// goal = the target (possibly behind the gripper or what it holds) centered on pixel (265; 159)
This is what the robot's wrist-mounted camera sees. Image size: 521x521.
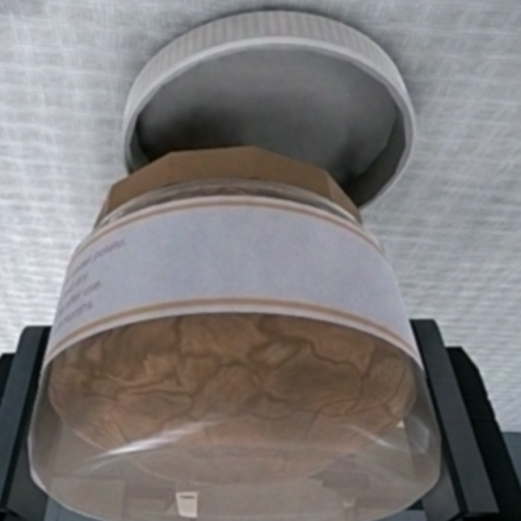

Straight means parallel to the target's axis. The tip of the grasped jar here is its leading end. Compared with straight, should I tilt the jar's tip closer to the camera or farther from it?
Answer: Closer to the camera.

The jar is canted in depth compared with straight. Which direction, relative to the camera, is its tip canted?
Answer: Away from the camera

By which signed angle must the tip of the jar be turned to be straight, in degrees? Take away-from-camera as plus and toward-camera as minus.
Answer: -3°

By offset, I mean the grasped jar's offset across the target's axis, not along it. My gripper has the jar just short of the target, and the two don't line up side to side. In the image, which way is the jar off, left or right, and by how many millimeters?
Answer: Left, 12.2 mm

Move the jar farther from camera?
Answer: No

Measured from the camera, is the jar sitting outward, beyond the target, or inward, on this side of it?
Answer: Outward

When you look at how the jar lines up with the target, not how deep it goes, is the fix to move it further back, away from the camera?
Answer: No
